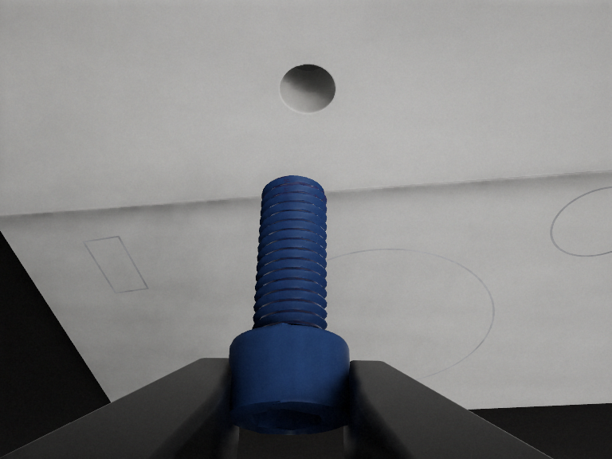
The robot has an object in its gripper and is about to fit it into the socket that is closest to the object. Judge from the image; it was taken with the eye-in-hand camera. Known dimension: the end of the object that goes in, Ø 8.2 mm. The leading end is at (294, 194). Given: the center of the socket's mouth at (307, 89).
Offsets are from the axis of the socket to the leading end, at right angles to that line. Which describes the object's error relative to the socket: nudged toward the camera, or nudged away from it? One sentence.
It's nudged toward the camera.
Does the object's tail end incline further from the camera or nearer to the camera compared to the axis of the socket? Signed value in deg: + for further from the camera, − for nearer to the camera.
13
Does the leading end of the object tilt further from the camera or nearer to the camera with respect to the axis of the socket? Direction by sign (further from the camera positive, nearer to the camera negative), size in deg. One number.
-13
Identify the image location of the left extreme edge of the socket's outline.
(280, 89)
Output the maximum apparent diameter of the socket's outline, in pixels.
55 px
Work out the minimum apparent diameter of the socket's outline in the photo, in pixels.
48 px
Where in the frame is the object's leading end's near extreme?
(294, 174)
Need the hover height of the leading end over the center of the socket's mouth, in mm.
29.4 mm
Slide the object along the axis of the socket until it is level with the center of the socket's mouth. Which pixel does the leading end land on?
(297, 74)
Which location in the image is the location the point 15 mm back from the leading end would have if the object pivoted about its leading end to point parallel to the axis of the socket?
(291, 285)
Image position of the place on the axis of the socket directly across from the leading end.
(306, 211)
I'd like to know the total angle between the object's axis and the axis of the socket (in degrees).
13°
